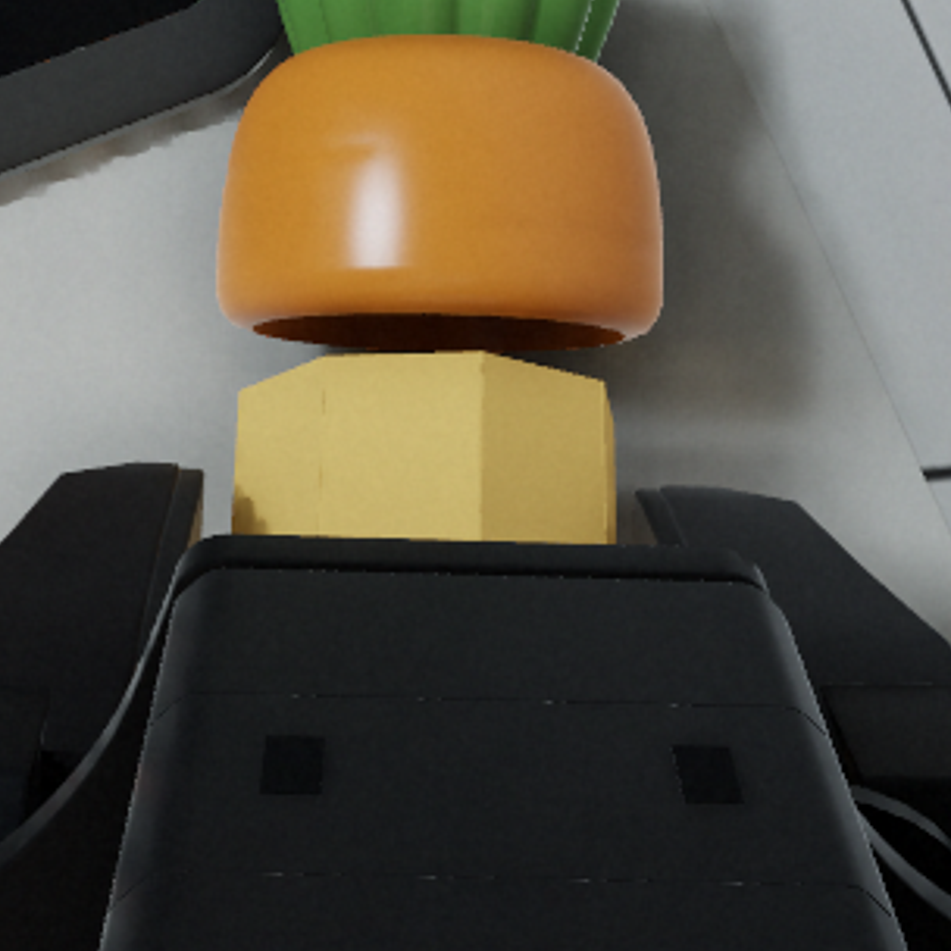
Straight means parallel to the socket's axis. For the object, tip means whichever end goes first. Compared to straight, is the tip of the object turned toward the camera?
No
